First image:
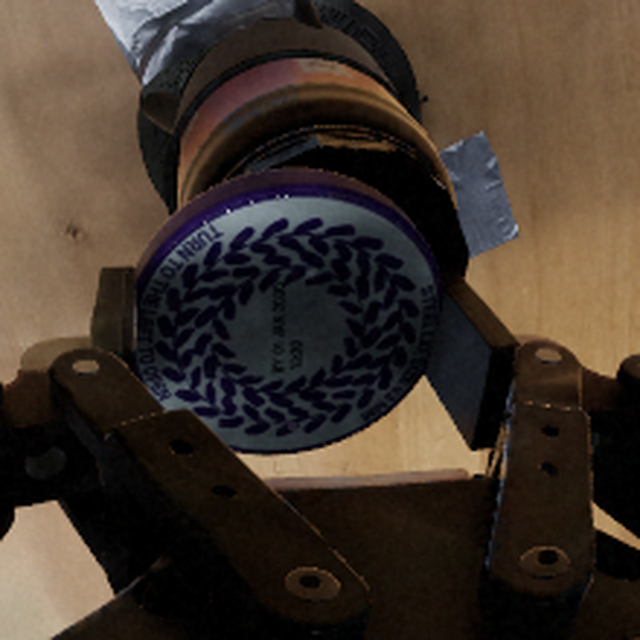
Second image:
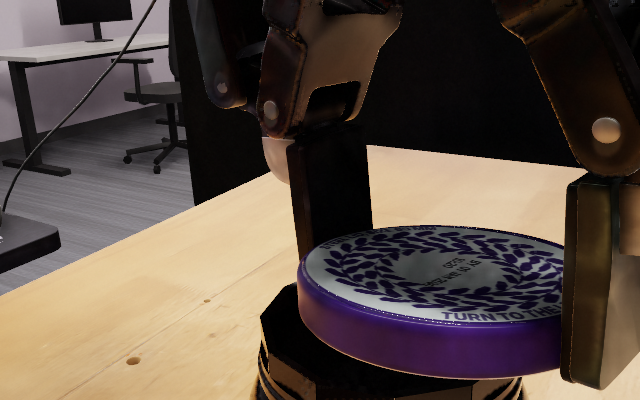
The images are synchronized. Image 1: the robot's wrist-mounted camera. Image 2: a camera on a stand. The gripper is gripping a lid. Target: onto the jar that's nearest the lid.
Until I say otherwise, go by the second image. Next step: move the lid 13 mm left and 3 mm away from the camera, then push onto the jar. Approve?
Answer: No. Tilt the lid's back end 6° toward the camera, pivoting on its leading end. Then make that move, and push it straight on.
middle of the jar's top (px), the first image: (337, 278)
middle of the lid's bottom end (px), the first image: (282, 310)
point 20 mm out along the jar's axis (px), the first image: (353, 323)
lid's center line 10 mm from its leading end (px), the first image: (289, 337)
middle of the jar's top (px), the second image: (388, 315)
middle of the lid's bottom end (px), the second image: (446, 306)
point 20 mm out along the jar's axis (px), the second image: (388, 236)
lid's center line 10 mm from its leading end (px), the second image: (447, 263)
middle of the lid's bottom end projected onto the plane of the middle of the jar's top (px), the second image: (445, 324)
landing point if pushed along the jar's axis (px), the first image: (280, 300)
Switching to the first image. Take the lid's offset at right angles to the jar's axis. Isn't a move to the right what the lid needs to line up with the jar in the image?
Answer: Yes
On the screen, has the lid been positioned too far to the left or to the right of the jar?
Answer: It has been positioned too far to the left.
